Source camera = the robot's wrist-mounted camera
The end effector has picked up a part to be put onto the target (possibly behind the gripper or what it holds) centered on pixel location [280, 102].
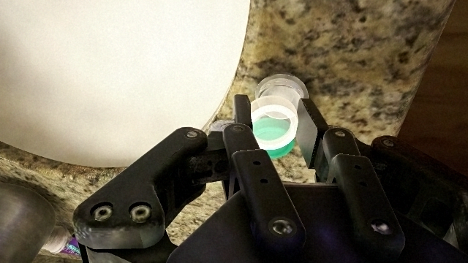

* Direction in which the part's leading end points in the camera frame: [-0.03, -0.57, 0.82]
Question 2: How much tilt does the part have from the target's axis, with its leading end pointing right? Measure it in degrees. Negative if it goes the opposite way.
-11
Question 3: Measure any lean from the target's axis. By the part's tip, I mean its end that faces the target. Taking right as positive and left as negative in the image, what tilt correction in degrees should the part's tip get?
11°
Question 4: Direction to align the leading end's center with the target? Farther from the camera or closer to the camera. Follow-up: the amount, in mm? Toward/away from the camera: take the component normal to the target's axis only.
Closer, 1 mm
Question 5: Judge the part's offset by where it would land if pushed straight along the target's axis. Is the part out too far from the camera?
Yes
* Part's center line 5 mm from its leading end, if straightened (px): (268, 126)
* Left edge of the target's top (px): (257, 100)
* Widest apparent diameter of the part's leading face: 56 px
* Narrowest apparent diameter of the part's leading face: 47 px
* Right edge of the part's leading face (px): (297, 119)
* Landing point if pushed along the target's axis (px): (271, 103)
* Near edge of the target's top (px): (282, 84)
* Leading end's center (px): (269, 120)
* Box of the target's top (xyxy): [257, 84, 303, 119]
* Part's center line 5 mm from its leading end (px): (270, 124)
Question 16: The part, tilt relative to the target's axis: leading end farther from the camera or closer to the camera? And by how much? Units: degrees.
Farther, 11°
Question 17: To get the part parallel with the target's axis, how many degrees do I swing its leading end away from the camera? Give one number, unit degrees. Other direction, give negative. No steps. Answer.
-11
